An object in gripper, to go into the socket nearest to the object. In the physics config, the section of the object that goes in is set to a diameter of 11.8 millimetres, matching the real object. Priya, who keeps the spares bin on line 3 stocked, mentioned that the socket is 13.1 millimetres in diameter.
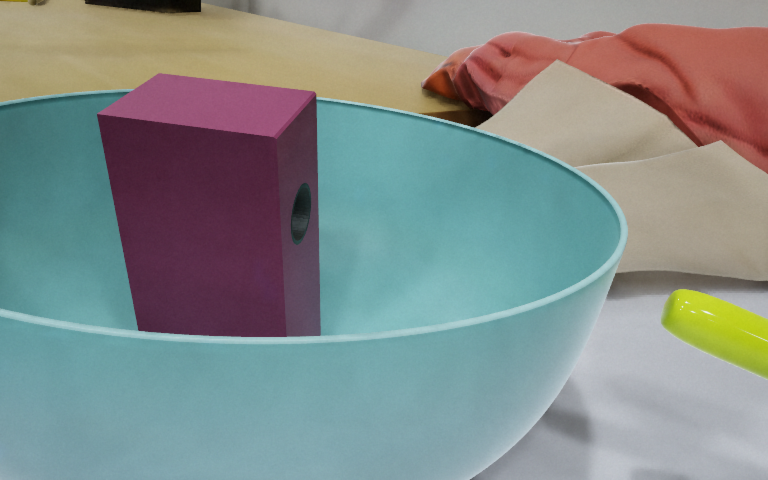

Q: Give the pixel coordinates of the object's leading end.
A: (667, 306)

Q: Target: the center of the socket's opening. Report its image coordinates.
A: (301, 213)

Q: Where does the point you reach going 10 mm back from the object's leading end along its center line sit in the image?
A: (712, 325)

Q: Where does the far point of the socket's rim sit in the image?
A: (308, 215)

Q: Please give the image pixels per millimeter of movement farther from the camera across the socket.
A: 1.2

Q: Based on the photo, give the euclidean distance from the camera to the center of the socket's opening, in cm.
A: 17.4 cm

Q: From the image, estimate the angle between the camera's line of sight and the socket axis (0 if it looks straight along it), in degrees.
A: 73.1

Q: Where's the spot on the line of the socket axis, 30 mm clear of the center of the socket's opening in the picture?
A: (423, 232)

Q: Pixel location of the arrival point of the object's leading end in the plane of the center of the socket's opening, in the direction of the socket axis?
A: (289, 246)

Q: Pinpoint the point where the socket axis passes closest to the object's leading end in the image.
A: (667, 268)

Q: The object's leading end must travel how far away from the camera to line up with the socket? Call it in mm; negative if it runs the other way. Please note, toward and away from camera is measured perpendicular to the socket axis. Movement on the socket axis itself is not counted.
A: +5.4

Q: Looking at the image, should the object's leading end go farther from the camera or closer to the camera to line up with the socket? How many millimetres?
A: 5.4 mm farther
